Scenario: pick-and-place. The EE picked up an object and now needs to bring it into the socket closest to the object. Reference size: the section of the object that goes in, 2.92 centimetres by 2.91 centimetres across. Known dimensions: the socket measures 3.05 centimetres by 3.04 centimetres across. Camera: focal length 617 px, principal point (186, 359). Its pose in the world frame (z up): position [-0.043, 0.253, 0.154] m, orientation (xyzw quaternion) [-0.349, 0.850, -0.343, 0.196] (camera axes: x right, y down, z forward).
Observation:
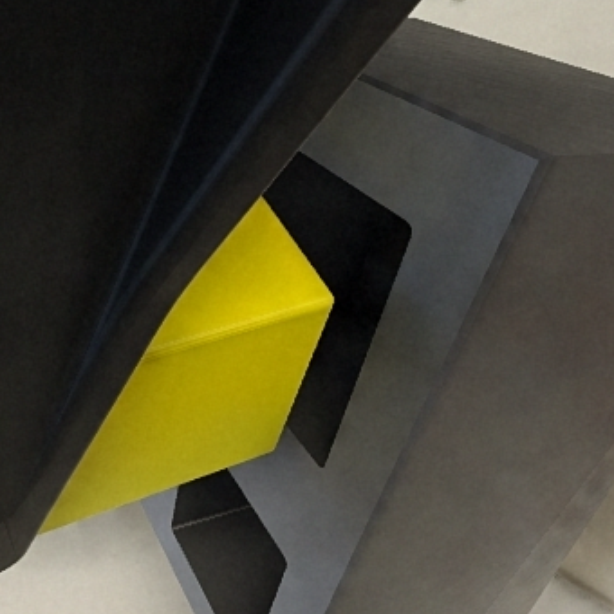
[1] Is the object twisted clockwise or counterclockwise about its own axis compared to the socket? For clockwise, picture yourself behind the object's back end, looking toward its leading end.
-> clockwise
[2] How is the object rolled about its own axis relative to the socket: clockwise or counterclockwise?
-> clockwise
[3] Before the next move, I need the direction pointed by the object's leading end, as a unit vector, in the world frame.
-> [-0.34, -0.94, -0.07]
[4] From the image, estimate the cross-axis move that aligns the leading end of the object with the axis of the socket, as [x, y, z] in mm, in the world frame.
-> [-1.5, 0.4, 0.5]
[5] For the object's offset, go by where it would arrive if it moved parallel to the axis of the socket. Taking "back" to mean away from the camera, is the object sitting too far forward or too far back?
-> too far back
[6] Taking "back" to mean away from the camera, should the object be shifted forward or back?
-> forward
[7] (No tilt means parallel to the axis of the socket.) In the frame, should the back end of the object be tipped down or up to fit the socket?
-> up
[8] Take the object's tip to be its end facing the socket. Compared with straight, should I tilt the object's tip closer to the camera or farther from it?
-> Farther from the camera.
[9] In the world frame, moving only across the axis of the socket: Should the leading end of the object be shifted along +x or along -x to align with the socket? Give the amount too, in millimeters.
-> -x, 1.5 mm
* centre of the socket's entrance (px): (282, 289)
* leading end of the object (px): (241, 290)
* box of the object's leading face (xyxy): [185, 107, 340, 451]
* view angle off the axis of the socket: 57°
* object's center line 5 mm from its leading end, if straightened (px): (203, 295)
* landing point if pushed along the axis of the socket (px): (275, 286)
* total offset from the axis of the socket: 1.6 mm
